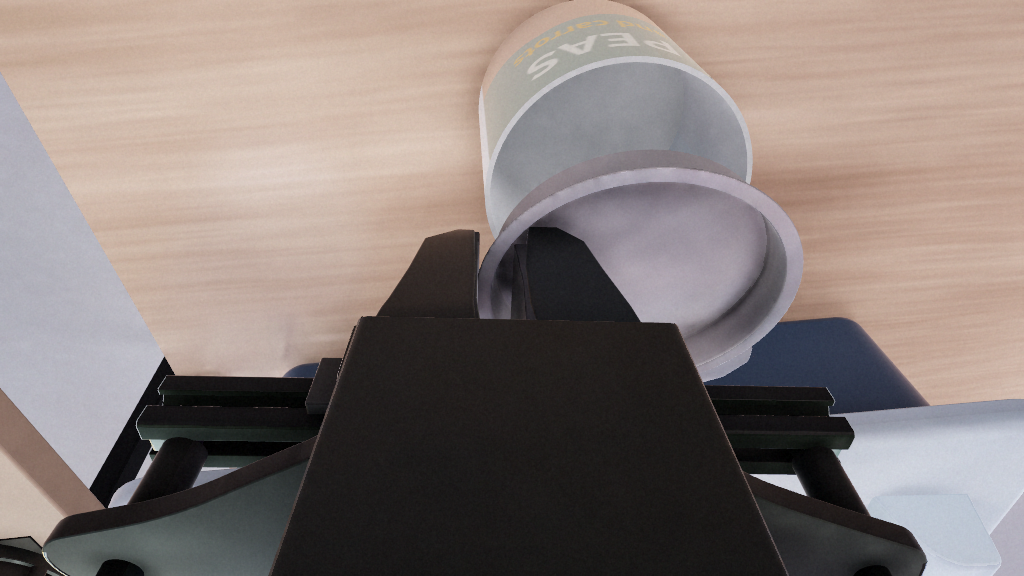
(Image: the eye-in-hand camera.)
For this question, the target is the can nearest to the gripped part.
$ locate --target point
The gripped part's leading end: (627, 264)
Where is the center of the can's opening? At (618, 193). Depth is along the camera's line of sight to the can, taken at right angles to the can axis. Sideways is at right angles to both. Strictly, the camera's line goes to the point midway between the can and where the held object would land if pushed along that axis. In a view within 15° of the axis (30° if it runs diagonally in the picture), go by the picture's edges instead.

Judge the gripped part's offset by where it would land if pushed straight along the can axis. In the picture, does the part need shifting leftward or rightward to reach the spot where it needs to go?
It needs shifting rightward.
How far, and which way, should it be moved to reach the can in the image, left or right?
4 mm right
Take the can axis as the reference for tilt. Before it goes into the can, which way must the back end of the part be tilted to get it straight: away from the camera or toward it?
The back end must be tilted 8° toward the camera.
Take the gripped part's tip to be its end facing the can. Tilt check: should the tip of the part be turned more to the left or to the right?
left
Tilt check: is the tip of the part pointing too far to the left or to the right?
right
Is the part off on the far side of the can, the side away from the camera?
Yes
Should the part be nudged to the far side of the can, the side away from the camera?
No
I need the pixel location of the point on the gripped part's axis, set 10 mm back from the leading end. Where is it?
(634, 298)
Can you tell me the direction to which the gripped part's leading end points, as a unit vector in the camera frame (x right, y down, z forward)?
[-0.01, -0.73, 0.68]
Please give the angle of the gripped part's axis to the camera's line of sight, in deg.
46°
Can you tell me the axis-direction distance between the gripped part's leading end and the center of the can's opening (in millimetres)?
18 mm
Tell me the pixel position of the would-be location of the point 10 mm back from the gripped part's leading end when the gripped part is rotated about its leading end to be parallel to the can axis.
(638, 291)
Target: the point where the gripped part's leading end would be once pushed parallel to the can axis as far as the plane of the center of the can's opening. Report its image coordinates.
(611, 222)
